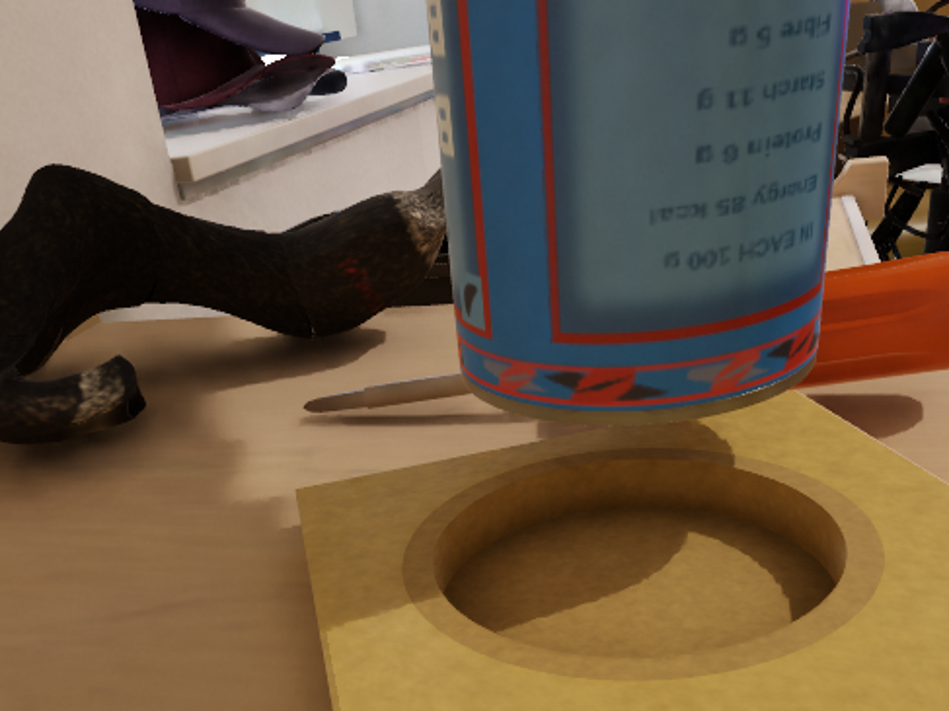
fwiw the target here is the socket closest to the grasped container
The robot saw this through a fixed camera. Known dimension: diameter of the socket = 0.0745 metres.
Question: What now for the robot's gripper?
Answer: Shift the grasped container 1.5 mm to the left and 44.9 mm toward the viewer. Then guide it straight in.
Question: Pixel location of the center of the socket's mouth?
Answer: (629, 542)
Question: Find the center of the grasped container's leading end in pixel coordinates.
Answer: (631, 358)
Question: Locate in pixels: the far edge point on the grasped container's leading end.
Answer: (629, 307)
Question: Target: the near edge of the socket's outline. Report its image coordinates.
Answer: (631, 658)
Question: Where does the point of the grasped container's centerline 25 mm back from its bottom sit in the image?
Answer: (630, 240)
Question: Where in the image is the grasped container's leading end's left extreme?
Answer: (462, 367)
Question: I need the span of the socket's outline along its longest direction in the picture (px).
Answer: 414 px
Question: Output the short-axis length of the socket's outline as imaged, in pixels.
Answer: 199 px
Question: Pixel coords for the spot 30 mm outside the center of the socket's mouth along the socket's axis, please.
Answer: (624, 391)
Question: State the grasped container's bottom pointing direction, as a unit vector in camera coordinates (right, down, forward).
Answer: [0.13, 0.86, 0.50]
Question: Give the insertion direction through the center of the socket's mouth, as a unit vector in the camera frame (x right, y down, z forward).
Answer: [0.14, 0.86, 0.48]
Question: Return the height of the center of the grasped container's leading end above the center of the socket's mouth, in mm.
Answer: 20.3 mm
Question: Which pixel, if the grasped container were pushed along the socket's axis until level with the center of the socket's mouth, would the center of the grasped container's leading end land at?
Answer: (633, 444)
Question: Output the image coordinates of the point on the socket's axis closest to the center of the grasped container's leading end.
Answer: (626, 442)
